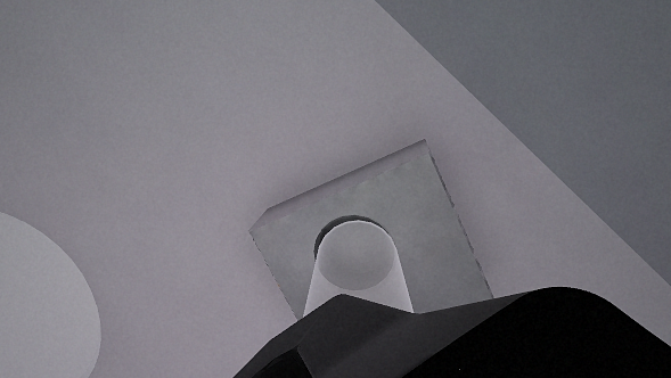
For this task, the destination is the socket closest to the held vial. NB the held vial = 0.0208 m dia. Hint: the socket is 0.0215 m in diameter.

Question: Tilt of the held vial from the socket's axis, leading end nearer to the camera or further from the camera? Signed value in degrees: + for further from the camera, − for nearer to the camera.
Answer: +4
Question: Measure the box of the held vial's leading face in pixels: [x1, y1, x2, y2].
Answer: [317, 219, 396, 294]
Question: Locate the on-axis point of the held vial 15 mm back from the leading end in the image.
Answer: (357, 279)
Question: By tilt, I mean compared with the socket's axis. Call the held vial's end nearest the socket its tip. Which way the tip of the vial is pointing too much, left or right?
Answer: It points too much to the left.
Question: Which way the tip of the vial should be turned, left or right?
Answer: It should be turned to the right.
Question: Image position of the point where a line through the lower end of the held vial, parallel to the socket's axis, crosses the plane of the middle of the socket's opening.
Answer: (357, 254)
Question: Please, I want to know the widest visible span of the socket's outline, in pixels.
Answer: 80
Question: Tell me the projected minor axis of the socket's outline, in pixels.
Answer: 74
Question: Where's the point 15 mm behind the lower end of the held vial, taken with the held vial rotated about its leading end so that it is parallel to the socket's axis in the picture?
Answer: (352, 282)
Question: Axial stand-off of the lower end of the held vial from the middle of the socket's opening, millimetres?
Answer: 1.9 mm
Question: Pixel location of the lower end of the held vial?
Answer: (357, 257)
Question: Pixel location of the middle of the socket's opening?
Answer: (354, 253)
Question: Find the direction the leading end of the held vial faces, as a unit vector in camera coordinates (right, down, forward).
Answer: [-0.02, -0.21, 0.98]
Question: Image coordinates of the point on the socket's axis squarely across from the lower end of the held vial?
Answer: (353, 256)
